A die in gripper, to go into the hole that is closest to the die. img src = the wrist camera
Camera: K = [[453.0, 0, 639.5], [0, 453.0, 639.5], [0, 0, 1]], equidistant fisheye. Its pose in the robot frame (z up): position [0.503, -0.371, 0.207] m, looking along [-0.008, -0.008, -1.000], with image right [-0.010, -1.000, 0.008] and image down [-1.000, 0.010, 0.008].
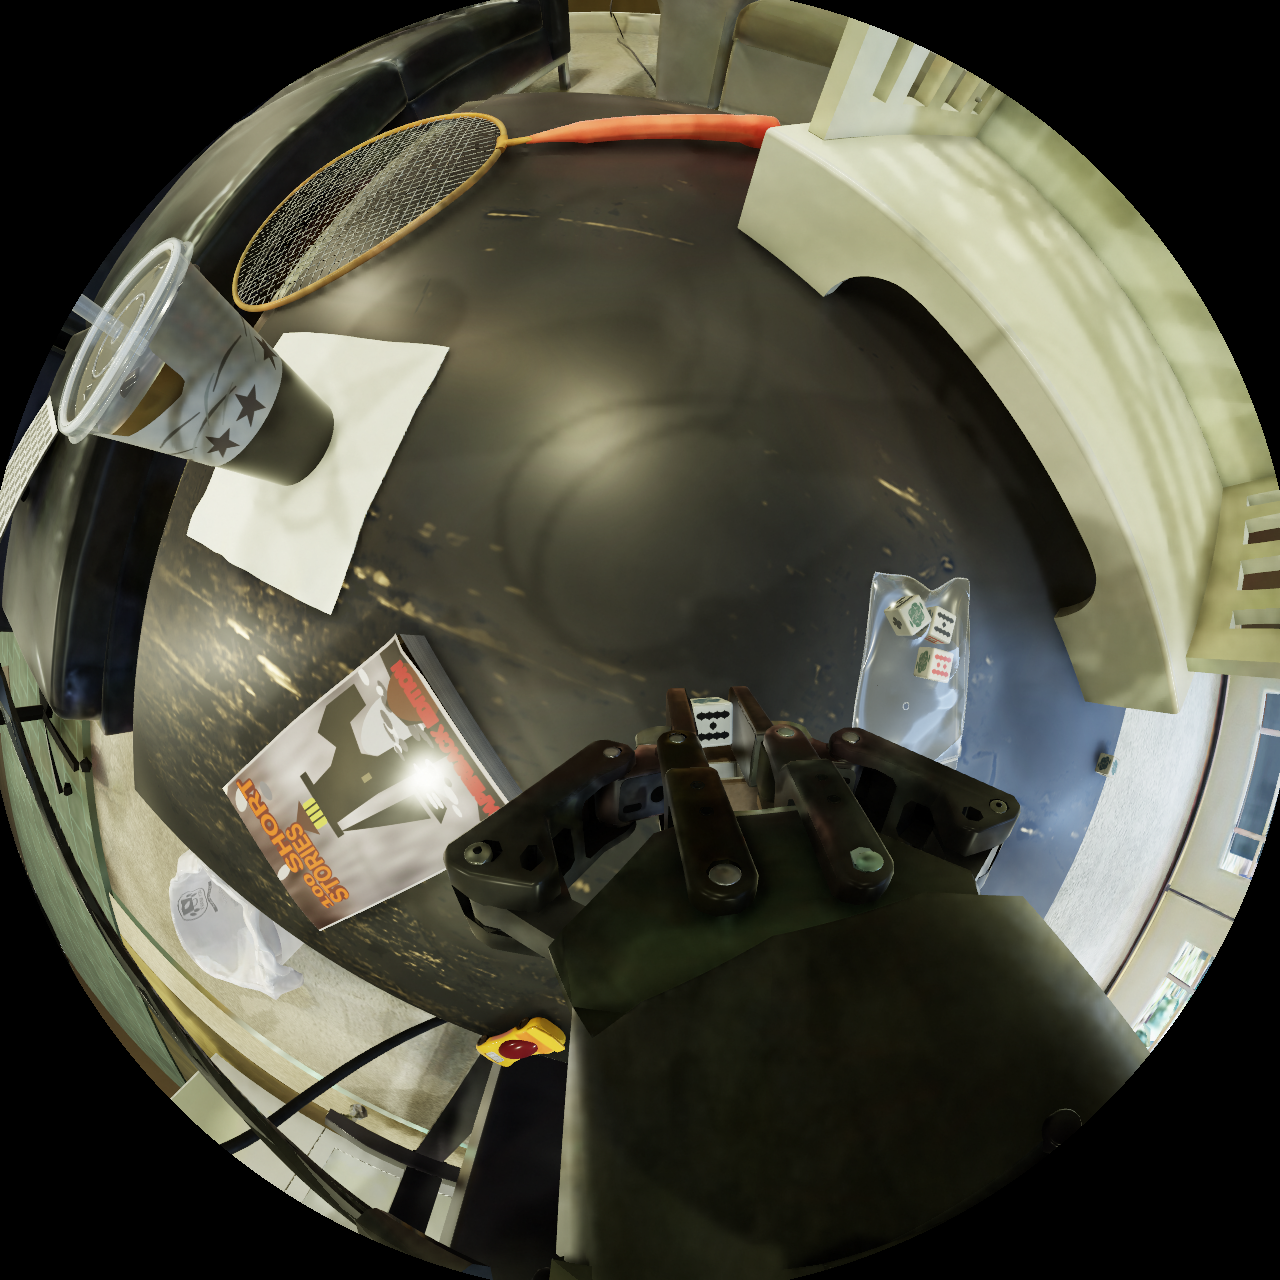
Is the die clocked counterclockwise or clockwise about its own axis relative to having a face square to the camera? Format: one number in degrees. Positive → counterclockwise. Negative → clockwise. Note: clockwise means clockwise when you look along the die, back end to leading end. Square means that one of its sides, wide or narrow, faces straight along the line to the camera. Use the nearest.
17

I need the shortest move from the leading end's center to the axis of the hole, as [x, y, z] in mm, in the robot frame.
[0.0, -3.8, 4.3]

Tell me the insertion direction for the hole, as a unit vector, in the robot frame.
[-1.00, -0.01, 0.00]

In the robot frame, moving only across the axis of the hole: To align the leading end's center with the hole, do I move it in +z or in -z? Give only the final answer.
+z

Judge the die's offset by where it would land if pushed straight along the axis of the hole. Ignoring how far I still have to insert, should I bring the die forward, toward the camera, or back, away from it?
I should bring it forward.

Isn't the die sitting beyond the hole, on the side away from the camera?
Yes

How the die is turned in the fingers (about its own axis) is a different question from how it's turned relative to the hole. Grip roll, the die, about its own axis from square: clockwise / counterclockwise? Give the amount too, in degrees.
Counterclockwise, 8°

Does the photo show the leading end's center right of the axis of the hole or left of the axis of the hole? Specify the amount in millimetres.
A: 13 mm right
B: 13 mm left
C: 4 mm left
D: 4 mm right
C

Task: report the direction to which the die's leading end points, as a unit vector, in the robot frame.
[-1.00, -0.02, 0.00]

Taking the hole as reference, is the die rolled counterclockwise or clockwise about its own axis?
Counterclockwise

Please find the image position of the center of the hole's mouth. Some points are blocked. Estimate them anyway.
(718, 770)

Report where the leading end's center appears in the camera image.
(706, 742)

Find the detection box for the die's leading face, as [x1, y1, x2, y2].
[680, 736, 733, 749]

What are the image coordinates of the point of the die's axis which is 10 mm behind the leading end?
(706, 716)

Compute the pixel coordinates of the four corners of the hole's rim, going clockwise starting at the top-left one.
(691, 764), (736, 762), (747, 776), (697, 779)

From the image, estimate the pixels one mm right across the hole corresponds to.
2.7

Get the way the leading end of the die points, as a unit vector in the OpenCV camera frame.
[0.03, 1.00, 0.01]

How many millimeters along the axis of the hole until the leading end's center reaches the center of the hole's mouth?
10 mm

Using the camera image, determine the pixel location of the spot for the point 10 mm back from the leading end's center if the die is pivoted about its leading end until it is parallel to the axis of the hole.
(706, 716)

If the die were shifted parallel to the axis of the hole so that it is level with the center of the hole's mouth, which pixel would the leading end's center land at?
(706, 767)

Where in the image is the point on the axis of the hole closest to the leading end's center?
(718, 744)
